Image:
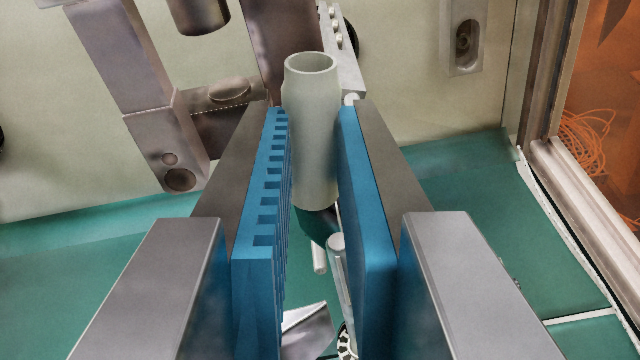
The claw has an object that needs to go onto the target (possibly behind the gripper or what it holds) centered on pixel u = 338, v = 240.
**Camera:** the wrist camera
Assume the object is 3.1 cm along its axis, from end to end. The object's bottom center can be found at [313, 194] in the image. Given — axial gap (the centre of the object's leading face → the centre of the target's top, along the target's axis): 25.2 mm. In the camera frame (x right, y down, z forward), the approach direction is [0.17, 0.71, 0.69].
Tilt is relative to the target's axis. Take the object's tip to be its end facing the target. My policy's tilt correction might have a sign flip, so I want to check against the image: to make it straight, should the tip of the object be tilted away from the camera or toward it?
The tip should be tilted away from the camera.
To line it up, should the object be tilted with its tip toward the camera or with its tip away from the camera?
Tilt it 3° with its tip away from the camera.
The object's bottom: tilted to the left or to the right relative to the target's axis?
Left
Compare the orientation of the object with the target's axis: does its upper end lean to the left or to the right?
Right
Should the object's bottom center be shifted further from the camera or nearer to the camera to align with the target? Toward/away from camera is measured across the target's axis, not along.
Further
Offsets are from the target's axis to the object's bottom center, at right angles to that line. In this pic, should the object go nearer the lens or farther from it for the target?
Farther
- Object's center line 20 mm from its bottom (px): [311, 114]
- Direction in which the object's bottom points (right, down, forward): [0.01, 0.78, 0.63]
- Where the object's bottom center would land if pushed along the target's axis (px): [330, 263]
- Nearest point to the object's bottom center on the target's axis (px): [323, 171]
